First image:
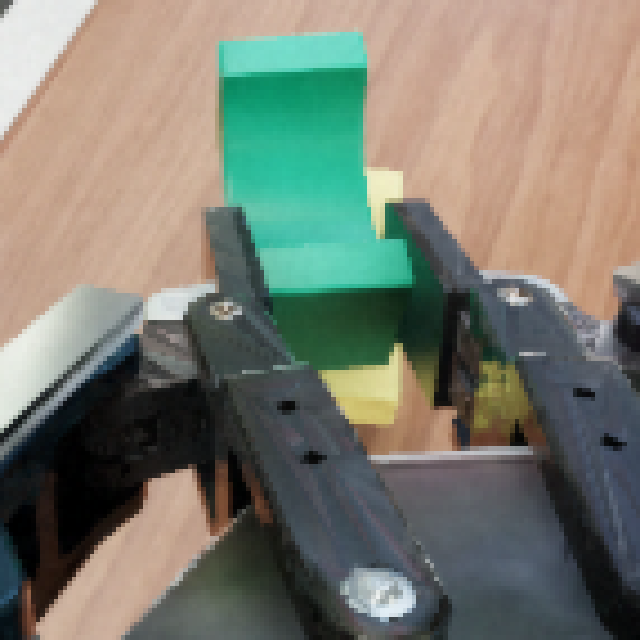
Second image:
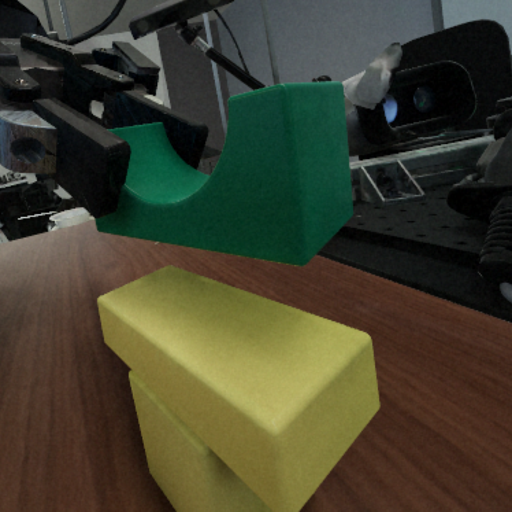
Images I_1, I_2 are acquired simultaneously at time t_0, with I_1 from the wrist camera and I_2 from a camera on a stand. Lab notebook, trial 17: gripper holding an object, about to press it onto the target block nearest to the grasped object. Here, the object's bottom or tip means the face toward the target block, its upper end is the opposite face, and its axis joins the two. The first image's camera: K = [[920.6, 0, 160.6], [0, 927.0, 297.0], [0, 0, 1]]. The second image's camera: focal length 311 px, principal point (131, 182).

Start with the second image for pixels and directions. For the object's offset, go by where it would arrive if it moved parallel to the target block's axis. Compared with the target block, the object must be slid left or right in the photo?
Left
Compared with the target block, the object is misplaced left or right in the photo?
Right
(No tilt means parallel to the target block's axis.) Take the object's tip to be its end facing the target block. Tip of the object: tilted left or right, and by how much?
Left by 2°
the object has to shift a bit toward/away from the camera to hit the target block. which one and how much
toward, 10 mm
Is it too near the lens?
No
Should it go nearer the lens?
Yes
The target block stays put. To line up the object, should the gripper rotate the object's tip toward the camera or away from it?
Rotate the tip 2° toward the camera.
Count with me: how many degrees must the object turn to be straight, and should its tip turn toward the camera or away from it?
2 degrees, toward the camera.
